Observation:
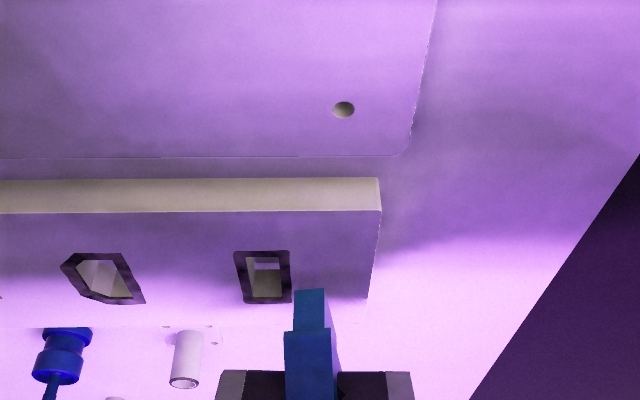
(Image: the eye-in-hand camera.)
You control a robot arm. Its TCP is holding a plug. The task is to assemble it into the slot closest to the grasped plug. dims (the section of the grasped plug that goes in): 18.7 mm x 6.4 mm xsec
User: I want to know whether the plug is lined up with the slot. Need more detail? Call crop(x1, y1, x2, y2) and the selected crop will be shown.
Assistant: crop(220, 160, 460, 400)
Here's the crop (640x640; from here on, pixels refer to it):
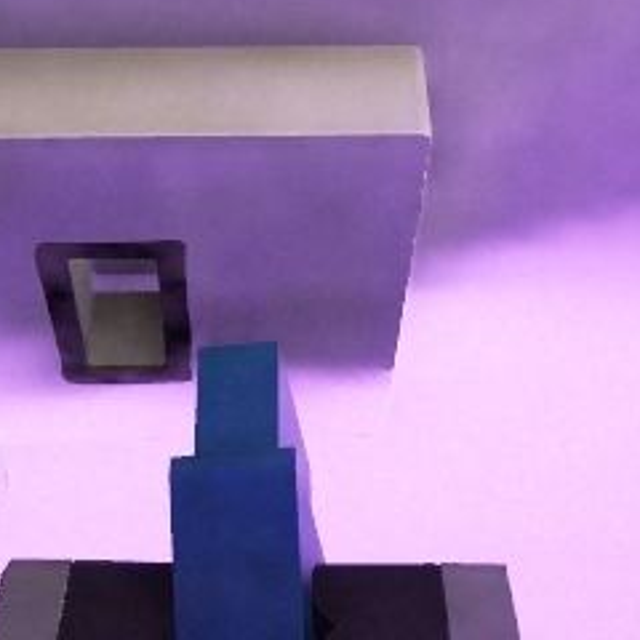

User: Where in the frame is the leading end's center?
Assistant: (257, 411)

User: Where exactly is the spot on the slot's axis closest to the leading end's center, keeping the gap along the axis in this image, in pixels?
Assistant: (114, 412)

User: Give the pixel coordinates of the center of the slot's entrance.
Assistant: (119, 318)

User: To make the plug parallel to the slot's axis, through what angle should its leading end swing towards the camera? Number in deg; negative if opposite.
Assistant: 8

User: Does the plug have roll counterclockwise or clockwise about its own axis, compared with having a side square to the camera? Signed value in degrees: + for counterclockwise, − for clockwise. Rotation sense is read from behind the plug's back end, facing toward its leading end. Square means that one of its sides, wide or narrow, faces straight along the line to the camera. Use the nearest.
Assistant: 10

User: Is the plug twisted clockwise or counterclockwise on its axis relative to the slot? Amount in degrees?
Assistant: 10 degrees counterclockwise

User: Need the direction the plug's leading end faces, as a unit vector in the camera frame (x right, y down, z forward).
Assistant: [0.00, -0.69, 0.73]

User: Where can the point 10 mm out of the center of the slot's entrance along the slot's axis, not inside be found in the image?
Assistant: (114, 425)

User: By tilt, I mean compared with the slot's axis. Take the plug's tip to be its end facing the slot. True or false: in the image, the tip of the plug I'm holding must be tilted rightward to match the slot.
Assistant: False

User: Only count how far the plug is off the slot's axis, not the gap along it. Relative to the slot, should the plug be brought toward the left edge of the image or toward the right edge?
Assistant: It should be brought toward the left edge.

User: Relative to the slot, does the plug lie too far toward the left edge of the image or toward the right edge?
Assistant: It lies too far toward the right edge.

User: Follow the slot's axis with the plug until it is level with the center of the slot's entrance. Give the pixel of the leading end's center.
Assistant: (255, 318)
